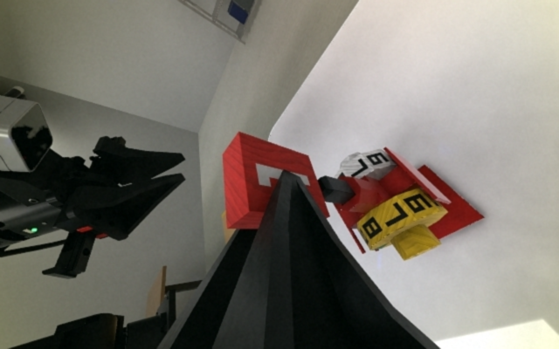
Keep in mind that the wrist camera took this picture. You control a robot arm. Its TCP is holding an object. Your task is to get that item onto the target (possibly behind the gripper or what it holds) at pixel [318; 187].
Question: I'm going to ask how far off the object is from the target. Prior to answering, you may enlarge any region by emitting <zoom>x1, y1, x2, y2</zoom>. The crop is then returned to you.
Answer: <zoom>240, 150, 360, 270</zoom>
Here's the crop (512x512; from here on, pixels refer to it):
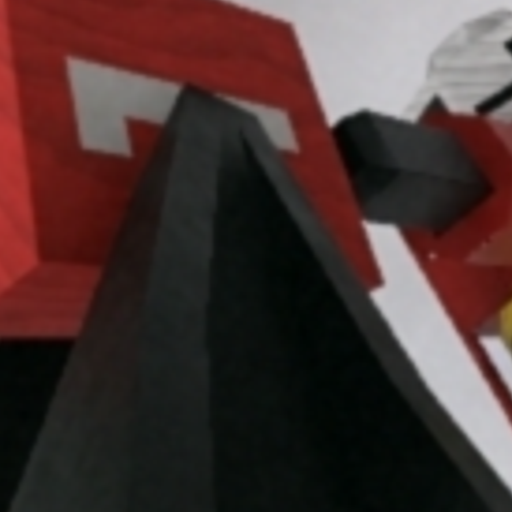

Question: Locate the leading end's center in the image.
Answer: (286, 174)

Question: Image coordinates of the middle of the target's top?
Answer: (333, 158)

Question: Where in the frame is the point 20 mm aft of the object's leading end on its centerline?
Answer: (176, 154)

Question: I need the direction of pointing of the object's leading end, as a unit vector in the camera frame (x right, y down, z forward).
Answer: [0.77, 0.18, 0.61]

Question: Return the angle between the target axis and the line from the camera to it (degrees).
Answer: 41

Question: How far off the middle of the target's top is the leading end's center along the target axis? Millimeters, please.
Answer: 7.2 mm

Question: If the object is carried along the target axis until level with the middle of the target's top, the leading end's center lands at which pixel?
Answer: (320, 179)

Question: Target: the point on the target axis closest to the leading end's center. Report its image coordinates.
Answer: (299, 152)

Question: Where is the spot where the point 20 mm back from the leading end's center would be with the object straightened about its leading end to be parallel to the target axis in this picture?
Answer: (175, 155)

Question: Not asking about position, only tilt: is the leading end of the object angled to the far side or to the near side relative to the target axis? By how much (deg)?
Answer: 1 degree to the far side

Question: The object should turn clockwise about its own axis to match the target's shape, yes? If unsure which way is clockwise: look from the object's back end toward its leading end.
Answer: no

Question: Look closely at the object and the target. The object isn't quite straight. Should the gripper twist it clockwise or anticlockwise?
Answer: anticlockwise

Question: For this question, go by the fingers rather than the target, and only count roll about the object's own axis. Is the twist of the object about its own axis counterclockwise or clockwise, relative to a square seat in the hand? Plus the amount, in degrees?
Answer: 1 degree clockwise

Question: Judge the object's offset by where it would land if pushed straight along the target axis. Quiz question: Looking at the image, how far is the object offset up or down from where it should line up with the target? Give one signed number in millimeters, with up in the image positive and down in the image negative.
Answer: -3.3 mm

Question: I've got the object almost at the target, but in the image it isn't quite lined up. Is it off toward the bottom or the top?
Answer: bottom

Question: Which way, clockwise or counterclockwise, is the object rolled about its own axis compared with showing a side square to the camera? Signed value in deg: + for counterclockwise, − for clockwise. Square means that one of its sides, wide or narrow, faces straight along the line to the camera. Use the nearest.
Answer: 35

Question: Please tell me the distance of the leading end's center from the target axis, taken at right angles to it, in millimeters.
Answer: 3.8
